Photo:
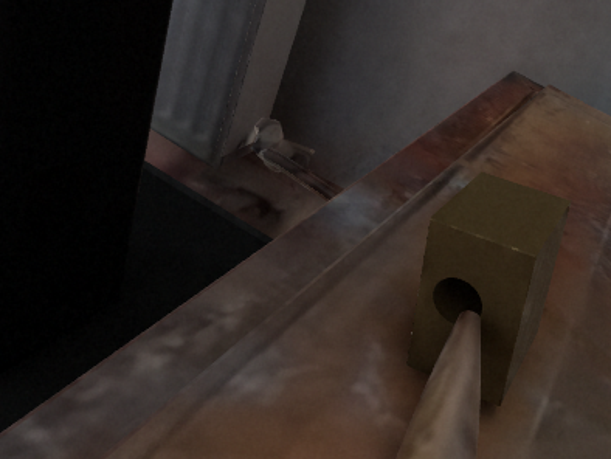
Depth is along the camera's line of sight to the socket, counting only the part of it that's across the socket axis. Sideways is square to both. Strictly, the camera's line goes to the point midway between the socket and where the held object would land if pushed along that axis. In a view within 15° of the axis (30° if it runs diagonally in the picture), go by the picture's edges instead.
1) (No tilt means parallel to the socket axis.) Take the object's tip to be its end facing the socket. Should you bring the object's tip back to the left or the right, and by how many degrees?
The right, 16°

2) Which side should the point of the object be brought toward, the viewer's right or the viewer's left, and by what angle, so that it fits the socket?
The viewer's right, 16°

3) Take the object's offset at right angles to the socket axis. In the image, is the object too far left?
No

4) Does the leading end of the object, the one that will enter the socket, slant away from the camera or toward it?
toward

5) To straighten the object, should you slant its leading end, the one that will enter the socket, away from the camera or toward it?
away

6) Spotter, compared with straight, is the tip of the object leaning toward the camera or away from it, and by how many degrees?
Toward the camera, 4°
